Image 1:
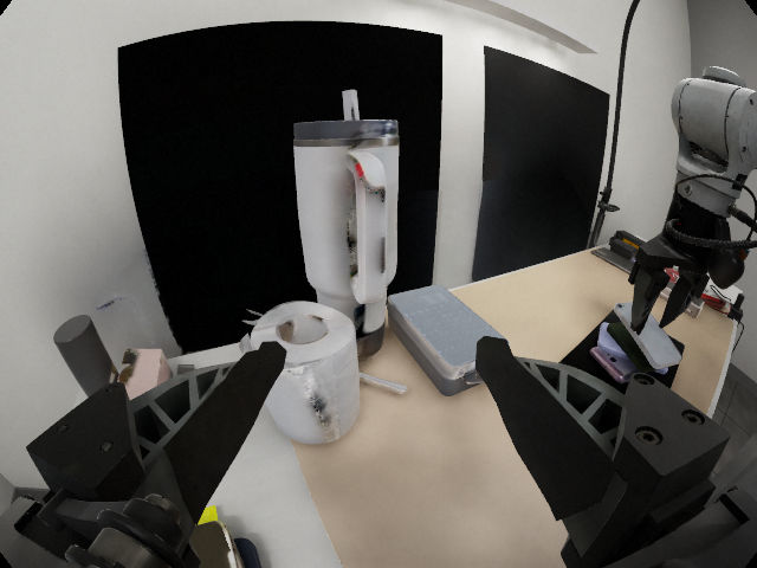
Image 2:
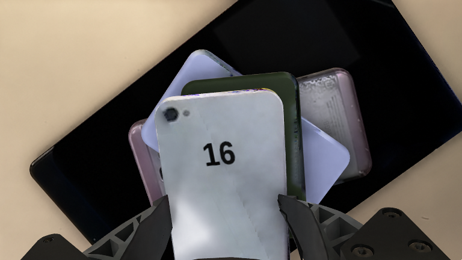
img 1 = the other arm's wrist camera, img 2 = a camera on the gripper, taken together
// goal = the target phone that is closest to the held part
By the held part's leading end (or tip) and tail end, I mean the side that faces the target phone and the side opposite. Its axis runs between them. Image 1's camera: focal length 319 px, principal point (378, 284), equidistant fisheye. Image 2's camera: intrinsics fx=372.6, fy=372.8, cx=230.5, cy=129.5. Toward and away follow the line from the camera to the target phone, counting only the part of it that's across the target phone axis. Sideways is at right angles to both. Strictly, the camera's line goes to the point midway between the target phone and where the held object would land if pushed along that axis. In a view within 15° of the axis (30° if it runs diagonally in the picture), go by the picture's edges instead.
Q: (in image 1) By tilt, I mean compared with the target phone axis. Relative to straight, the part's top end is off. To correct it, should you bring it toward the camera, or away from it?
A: away
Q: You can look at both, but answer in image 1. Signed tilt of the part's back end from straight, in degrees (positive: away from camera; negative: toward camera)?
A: -4.6°
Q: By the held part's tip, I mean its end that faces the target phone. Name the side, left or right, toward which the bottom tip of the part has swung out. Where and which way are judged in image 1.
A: left
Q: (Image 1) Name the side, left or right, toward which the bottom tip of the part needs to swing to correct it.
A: right
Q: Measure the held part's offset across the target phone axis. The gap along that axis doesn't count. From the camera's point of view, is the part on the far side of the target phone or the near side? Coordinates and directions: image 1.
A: The near side
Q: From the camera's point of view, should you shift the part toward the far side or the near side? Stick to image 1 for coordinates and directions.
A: The far side
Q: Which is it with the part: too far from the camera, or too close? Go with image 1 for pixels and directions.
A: Too close to the camera, 17 mm.
